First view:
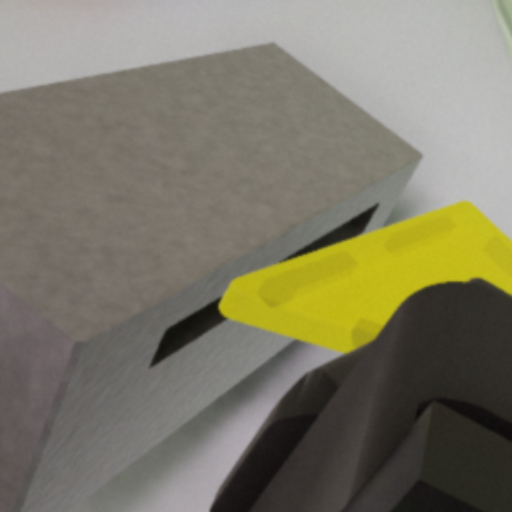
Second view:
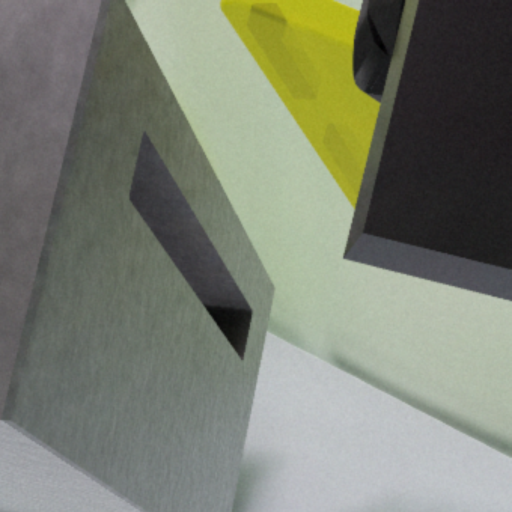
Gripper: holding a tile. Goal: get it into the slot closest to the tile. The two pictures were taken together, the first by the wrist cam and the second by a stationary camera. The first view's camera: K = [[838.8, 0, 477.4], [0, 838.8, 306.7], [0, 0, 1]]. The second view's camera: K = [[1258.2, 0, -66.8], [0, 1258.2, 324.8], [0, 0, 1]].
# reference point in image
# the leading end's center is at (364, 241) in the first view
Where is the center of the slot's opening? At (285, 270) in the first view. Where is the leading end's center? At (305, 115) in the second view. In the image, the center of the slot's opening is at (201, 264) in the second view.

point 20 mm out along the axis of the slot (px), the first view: (364, 331)
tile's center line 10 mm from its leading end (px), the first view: (403, 280)
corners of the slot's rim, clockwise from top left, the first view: (165, 329), (380, 201), (363, 232), (147, 369)
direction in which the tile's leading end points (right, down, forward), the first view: [-0.71, -0.69, 0.16]
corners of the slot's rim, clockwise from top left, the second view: (143, 129), (252, 311), (242, 361), (128, 198)
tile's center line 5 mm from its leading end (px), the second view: (339, 116)
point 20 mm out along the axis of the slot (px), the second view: (335, 278)
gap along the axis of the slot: 13.1 mm
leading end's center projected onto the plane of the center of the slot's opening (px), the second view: (217, 111)
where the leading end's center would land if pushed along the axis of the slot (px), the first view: (306, 197)

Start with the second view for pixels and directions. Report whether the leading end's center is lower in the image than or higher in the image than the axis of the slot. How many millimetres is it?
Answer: higher, 23.2 mm

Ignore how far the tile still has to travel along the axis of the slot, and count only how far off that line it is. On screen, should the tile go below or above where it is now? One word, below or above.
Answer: below

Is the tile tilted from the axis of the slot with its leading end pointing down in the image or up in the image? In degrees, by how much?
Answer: down, 1°

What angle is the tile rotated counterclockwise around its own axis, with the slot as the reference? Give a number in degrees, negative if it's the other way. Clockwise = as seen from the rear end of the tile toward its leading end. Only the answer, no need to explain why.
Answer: -1

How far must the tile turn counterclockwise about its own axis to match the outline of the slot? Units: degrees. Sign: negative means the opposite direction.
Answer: 1

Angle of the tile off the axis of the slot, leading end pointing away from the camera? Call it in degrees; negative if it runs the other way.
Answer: 9

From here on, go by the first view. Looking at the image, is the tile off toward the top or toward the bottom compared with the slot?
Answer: It's off toward the top of the image.
